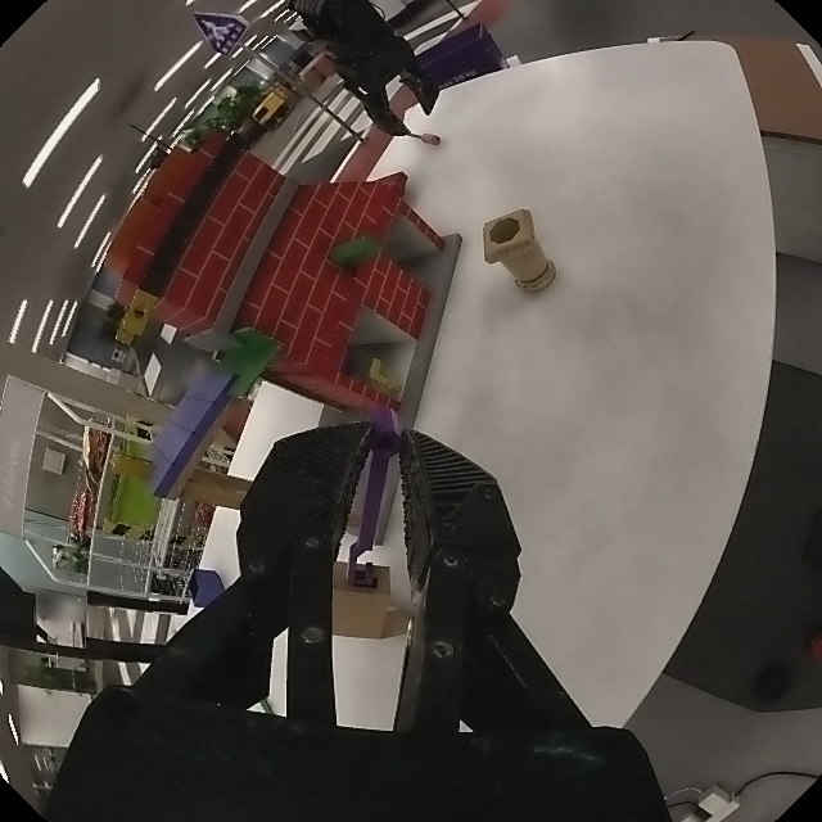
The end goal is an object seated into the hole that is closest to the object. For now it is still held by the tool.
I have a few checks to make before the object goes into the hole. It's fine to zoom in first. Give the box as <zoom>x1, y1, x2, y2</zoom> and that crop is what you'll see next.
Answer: <zoom>290, 520, 420, 650</zoom>
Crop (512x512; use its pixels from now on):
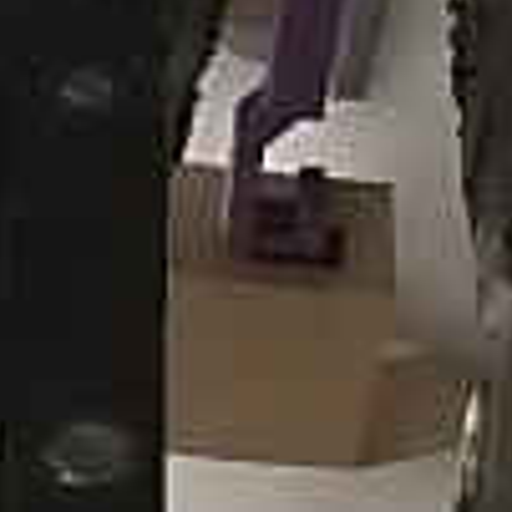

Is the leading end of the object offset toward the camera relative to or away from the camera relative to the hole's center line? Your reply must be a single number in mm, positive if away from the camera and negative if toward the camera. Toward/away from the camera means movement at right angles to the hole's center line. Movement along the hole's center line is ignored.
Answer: -10.5

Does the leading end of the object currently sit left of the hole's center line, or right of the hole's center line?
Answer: left

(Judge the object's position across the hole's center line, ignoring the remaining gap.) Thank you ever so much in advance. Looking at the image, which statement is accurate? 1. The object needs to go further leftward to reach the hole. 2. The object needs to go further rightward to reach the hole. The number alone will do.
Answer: 2

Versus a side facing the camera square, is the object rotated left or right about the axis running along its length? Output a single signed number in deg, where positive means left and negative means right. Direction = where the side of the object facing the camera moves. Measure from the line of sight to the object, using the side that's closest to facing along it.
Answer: -9

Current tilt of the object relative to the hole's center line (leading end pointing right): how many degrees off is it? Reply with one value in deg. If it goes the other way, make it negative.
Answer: -1

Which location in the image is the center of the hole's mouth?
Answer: x=298, y=244

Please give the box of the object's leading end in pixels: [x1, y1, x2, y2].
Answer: [222, 210, 319, 255]

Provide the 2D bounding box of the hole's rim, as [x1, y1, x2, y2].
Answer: [248, 218, 346, 270]

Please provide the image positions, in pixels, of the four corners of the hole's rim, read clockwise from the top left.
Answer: x=250, y=218, x=346, y=227, x=346, y=270, x=248, y=260

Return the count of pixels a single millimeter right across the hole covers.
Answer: 6.1

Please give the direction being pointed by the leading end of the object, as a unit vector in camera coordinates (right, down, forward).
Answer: [-0.19, 0.89, 0.41]

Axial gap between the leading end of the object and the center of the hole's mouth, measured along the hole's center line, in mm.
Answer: 14.0 mm

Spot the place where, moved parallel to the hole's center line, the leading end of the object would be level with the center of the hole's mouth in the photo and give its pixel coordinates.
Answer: x=262, y=288

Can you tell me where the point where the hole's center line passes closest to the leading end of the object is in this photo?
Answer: x=307, y=189
